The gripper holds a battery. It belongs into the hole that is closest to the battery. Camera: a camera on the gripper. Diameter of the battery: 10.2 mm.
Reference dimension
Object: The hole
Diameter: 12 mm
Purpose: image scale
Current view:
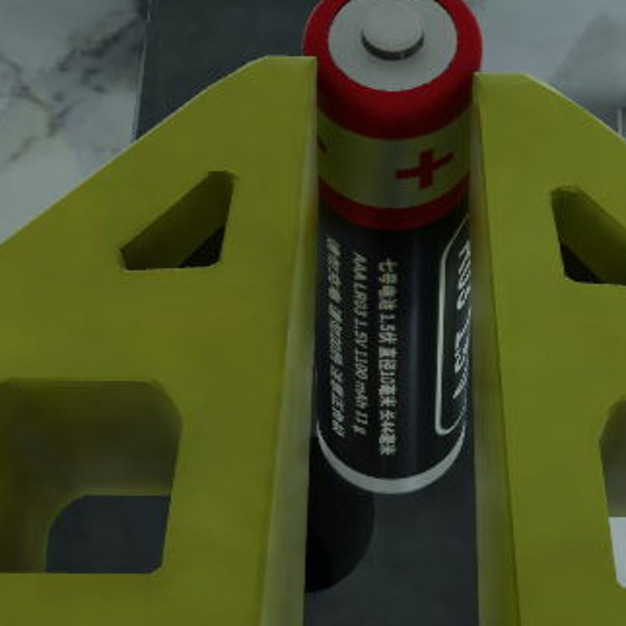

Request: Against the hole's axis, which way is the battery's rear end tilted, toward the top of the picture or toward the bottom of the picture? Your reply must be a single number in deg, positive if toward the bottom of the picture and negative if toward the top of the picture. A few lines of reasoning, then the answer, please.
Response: Leading end at (390, 430)
30 mm back along its center line: (392, 177)
If it were straight, that would be at (467, 302)
The difference has a component of 128.3 px toward the top of the picture
At about 16.65 px/mm, that's 128.3 / 16.65 = 7.7 mm
Its rear end leans asin(7.7 / 30) = 15° that way, so its leading end points toward the bottom of the picture
So: -15

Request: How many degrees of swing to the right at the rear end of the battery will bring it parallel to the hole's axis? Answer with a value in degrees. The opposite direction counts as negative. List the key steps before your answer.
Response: Leading end at (390, 430)
30 mm back along its center line: (392, 177)
If it were straight, that would be at (467, 302)
The difference has a component of 70.7 px to the left
At about 16.69 px/mm, that's 70.7 / 16.69 = 4.2 mm
Its rear end leans asin(4.2 / 30) = 8° that way, so its leading end points to the right
So: 8

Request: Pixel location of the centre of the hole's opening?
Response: (299, 512)

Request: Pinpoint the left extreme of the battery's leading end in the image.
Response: (317, 432)

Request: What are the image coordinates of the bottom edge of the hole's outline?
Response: (298, 593)

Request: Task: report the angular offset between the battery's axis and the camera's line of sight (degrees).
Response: 29 degrees

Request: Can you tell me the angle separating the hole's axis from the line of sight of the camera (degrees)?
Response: 13 degrees

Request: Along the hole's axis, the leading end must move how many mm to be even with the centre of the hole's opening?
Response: Hard to tell from nearly end-on: roughly 15 to 35 mm. A look from the side would settle it.

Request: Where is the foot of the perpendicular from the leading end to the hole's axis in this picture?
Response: (345, 425)

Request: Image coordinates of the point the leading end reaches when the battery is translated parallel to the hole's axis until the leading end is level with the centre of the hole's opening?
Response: (339, 516)
